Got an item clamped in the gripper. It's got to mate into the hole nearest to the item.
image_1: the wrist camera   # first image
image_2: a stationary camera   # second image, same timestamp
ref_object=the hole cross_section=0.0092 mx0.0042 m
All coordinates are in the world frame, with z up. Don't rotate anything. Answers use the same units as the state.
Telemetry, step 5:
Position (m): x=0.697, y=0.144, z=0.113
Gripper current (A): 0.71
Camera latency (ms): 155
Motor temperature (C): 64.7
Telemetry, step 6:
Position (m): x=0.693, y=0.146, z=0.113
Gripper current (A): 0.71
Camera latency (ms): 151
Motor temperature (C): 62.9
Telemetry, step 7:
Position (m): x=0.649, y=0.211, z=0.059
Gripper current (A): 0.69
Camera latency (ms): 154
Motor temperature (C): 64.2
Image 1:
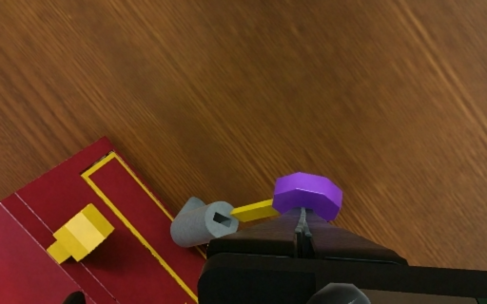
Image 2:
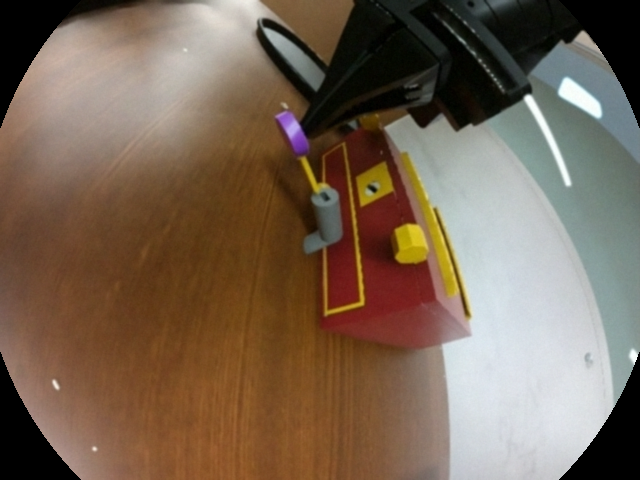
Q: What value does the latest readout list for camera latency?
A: 154 ms
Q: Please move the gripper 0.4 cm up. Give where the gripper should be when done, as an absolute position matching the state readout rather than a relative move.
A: x=0.649, y=0.211, z=0.063
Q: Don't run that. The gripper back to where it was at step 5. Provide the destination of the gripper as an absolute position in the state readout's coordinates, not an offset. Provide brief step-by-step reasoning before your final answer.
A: Now at x=0.649, y=0.211, z=0.059
Move by x=0.048, y=-0.067, z=0.054
x: 0.649 + 0.048 = 0.697
y: 0.211 - 0.067 = 0.144
z: 0.059 + 0.054 = 0.113
=> x=0.697, y=0.144, z=0.113
